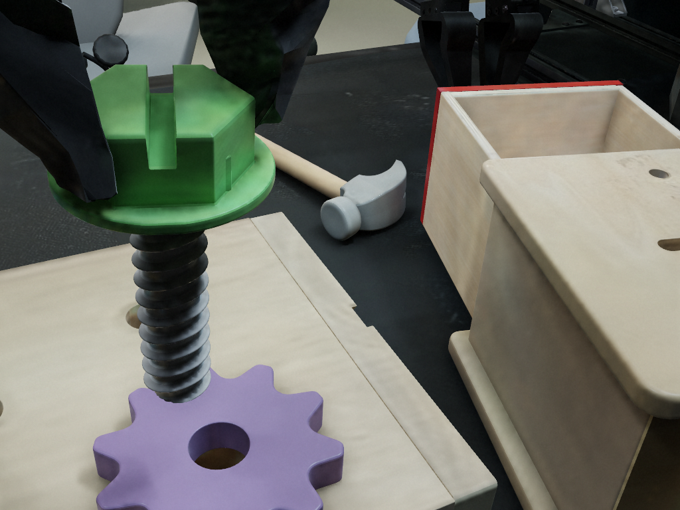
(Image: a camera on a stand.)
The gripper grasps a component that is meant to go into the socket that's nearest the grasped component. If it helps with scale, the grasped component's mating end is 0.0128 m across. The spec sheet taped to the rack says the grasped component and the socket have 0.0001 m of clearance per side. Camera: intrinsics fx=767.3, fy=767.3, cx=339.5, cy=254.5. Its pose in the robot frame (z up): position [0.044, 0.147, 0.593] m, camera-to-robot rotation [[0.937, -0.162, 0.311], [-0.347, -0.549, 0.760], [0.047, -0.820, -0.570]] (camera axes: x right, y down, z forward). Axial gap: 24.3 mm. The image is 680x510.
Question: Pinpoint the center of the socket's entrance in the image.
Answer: [219, 444]
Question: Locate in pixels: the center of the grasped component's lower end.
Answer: [181, 381]
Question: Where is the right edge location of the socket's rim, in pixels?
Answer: [249, 441]
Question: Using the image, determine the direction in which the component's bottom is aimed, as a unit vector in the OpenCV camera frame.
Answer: [-0.08, 0.80, 0.60]
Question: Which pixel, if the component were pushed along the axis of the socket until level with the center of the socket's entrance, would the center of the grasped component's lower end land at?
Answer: [190, 465]
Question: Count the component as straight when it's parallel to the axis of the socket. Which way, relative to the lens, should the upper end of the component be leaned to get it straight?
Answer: Away from the lens
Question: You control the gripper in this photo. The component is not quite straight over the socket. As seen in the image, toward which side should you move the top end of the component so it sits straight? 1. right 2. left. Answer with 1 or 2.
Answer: 2
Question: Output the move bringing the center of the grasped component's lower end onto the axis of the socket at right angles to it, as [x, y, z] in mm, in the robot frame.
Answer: [7.0, 3.7, 0.0]
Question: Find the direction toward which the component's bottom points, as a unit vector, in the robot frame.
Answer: [-0.02, 0.04, -1.00]
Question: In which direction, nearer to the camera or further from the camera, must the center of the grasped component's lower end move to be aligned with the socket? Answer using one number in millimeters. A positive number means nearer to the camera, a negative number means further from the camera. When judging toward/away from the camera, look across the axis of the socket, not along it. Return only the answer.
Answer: -4.7
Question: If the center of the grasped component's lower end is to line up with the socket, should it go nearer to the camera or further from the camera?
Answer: further
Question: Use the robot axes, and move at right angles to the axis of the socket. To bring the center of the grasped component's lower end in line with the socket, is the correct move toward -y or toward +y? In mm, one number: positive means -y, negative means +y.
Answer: -3.7
